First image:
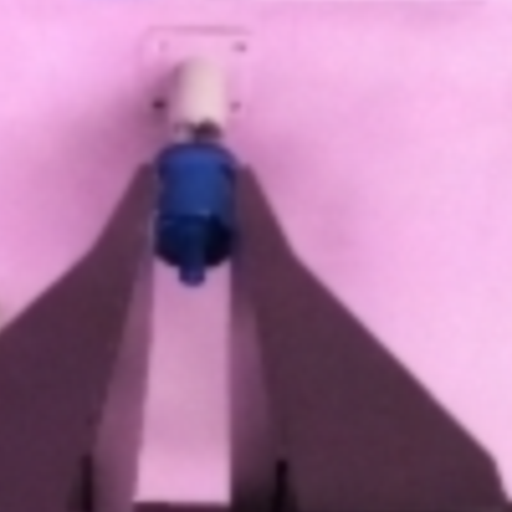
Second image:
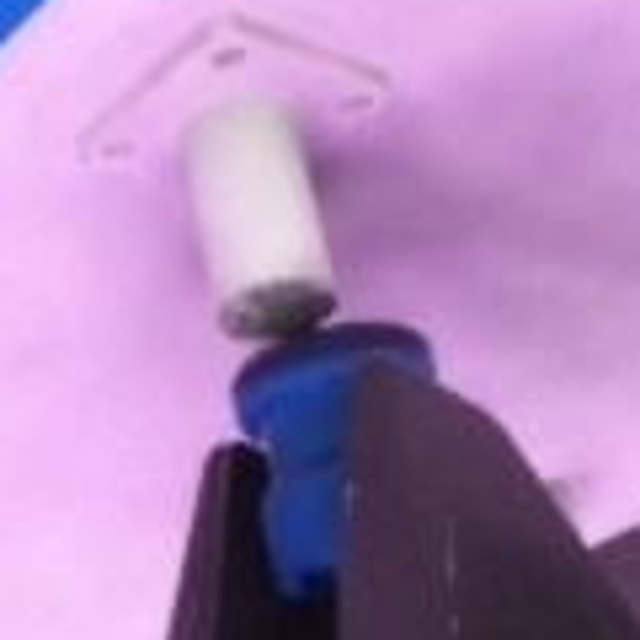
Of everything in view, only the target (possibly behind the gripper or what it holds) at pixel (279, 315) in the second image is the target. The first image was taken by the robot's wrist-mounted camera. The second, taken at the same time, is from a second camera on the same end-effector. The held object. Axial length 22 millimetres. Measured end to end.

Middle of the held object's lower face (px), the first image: (195, 171)
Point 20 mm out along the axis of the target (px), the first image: (195, 234)
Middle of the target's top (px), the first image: (196, 138)
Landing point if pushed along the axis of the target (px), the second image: (320, 324)
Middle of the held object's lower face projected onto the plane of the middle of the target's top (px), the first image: (195, 157)
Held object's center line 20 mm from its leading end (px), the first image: (192, 270)
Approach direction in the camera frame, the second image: [-0.21, -0.83, 0.52]
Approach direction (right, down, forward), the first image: [0.07, -0.59, 0.81]
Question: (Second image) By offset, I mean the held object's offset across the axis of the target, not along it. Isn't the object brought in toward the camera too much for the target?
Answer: No
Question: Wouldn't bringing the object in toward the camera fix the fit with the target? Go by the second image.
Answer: Yes
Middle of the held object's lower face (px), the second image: (329, 365)
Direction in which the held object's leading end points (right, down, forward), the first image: [0.08, -0.59, 0.80]
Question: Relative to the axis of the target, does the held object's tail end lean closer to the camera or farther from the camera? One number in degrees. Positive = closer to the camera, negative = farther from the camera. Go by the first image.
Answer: -1
